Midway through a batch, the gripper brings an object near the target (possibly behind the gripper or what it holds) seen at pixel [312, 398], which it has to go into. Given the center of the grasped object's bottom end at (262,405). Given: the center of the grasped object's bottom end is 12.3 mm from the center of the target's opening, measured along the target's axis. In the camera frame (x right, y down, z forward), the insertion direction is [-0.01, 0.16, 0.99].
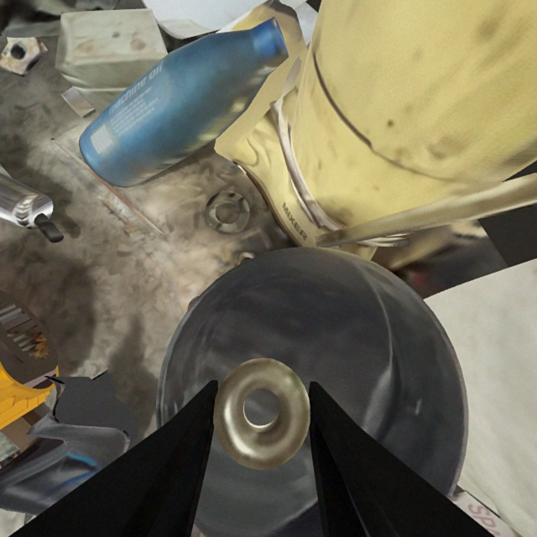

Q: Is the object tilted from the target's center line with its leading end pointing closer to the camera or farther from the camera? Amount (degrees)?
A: 10° farther

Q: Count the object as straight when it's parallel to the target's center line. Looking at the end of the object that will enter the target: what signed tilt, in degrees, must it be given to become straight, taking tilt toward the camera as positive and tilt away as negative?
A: 10°

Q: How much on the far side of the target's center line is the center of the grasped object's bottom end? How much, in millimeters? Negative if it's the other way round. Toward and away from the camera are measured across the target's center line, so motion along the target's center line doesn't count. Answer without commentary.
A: -8

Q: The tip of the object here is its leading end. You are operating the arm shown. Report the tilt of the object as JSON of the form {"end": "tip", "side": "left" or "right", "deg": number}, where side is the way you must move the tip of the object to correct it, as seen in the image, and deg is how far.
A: {"end": "tip", "side": "right", "deg": 3}

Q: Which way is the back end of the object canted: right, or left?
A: It's canted right.
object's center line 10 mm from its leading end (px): (262,410)
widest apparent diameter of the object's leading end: 101 px
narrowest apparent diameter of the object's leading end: 88 px
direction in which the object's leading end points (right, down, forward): [-0.02, 0.33, 0.94]
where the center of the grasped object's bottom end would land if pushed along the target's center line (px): (262,395)
